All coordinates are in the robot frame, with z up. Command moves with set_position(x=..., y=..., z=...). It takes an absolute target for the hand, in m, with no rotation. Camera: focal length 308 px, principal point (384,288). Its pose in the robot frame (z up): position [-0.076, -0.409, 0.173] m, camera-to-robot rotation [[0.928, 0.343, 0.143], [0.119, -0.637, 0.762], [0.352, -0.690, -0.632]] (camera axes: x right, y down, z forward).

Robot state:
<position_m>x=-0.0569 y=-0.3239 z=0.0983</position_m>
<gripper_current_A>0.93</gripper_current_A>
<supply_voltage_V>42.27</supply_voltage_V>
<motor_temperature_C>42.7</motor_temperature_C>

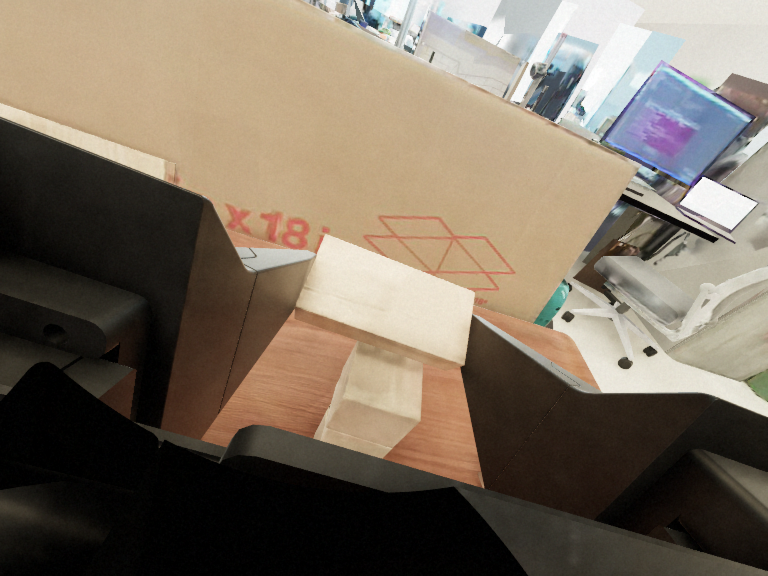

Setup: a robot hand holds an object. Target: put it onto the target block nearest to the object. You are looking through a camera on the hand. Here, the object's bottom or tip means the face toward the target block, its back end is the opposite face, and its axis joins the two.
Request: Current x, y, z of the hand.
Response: x=-0.0569 y=-0.3239 z=0.0983
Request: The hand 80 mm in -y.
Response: set_position(x=-0.0569, y=-0.4039, z=0.0983)
